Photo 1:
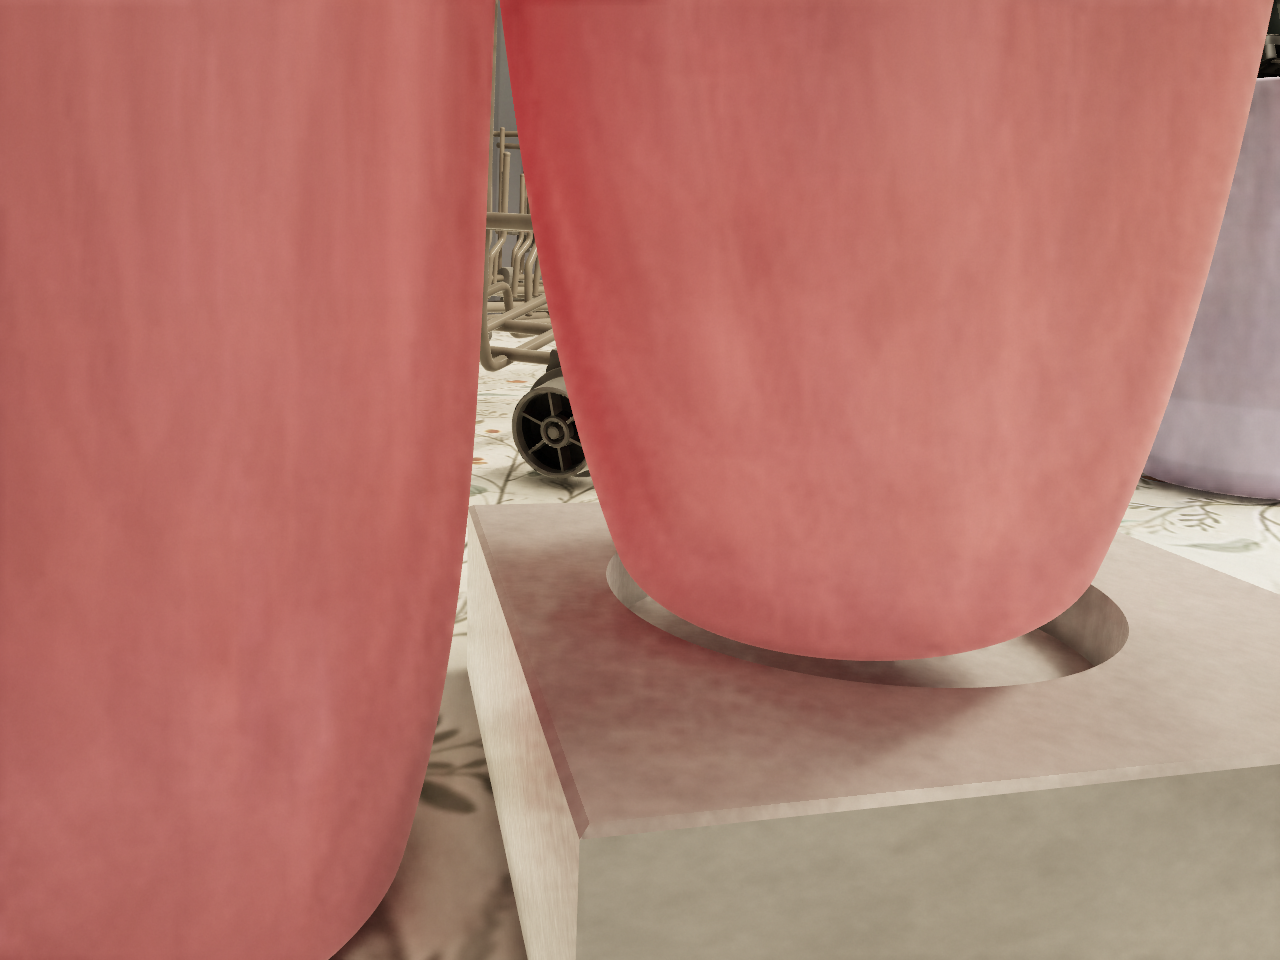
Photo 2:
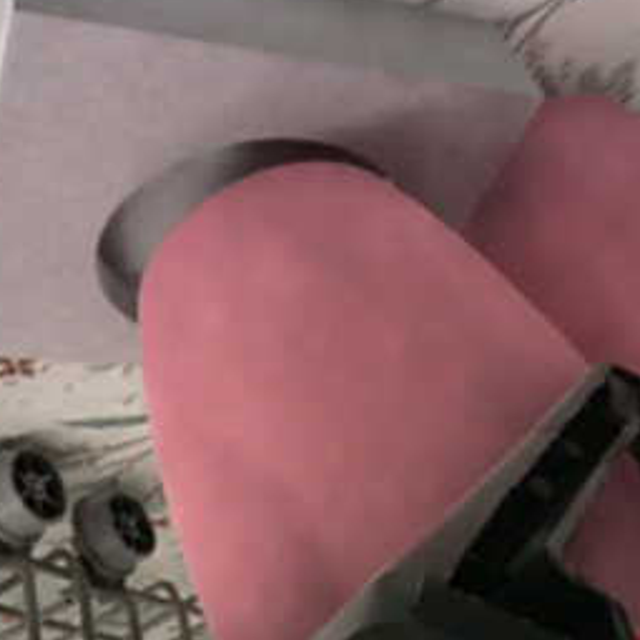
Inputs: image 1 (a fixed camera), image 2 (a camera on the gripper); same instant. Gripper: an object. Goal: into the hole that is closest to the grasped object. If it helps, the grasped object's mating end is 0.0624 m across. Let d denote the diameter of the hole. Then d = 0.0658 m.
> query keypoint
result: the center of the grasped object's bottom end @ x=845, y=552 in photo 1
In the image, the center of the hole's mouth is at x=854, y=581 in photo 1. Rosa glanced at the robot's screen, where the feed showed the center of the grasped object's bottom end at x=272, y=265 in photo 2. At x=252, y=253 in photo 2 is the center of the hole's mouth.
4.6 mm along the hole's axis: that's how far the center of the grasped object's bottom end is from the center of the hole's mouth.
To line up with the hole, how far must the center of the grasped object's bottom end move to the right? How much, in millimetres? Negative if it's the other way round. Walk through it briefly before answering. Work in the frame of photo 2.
Leading end at x=272, y=265, hole at x=252, y=253
Gap along the axis ≈ 4.6 mm
Pushed straight in, it lands at x=267, y=248
Its miss has a component of 15.8 px to the right
Scale that way ≈ 4.75 px/mm
Offset = 15.8 / 4.75 = 3.3 mm
So: -3.3
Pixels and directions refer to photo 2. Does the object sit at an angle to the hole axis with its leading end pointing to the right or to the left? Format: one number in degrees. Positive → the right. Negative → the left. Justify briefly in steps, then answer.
Leading end at x=272, y=265
50 mm back along its center line: x=381, y=457
If it were straight, that would be at x=335, y=480
The difference has a component of 49.9 px to the right
At about 5.85 px/mm, that's 49.9 / 5.85 = 8.5 mm
Its tail end leans asin(8.5 / 50) = 10° that way, so its leading end points to the left
So: -10
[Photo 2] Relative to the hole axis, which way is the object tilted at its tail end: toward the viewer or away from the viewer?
Toward
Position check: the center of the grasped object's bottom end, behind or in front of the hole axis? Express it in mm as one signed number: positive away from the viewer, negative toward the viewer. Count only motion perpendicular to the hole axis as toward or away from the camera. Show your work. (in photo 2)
Photo 2: leading end at x=272, y=265, hole at x=252, y=253
Photo 1: leading end at x=845, y=552, hole at x=854, y=581
Let g be the gap along the axis, d the offset away from photo 2's camera, and s the offset to the right in photo 2
s ≈ 3.3 mm
In photo 2 it looks 3.3 mm out along the axis: 0.78 g + 0.62 d - 0.01 s = 3.3
In photo 1 it looks -1.4 mm across the axis (right is positive): -0.83 d - 0.55 s = -1.4
Solving: g = 4.7 mm, d = -0.5 mm
So: -0.5
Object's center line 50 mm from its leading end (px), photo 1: x=857, y=144
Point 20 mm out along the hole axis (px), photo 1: x=868, y=432
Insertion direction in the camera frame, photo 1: [-0.04, 0.97, 0.22]
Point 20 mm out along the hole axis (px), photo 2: x=272, y=330
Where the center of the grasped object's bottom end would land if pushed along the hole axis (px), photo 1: x=842, y=587
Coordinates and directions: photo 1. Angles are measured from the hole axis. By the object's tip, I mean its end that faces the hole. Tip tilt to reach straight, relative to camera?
10° toward the camera.
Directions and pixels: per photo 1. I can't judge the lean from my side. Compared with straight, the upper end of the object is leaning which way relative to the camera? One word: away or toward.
toward
